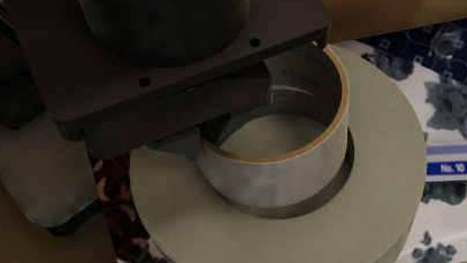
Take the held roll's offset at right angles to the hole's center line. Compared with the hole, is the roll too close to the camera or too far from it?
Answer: Too far
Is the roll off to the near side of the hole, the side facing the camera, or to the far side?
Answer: far
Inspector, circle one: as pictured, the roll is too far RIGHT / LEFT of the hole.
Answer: Left
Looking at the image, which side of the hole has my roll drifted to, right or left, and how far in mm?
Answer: Left, 3.2 mm
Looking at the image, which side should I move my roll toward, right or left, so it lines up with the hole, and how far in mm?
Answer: Right, 3.2 mm
